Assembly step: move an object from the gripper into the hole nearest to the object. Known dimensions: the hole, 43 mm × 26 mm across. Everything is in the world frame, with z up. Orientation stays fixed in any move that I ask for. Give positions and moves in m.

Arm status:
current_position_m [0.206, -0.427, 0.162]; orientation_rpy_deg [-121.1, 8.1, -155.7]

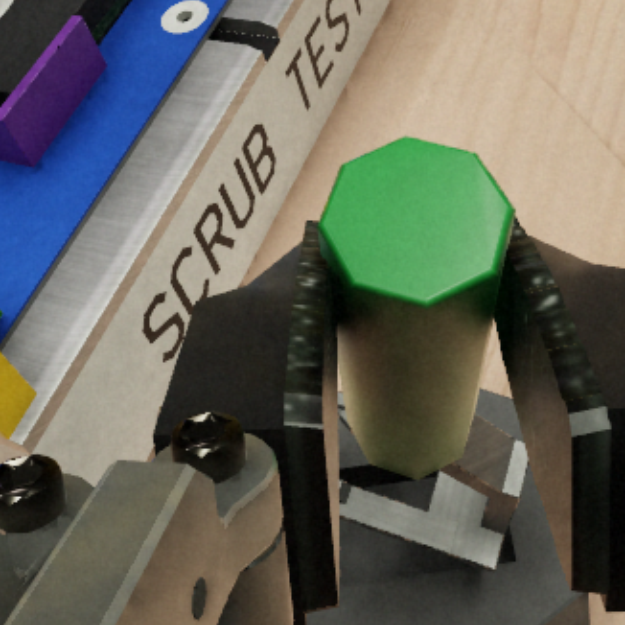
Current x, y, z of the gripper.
[0.206, -0.427, 0.162]
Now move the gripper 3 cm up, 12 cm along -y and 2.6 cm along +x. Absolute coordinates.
[0.232, -0.547, 0.192]
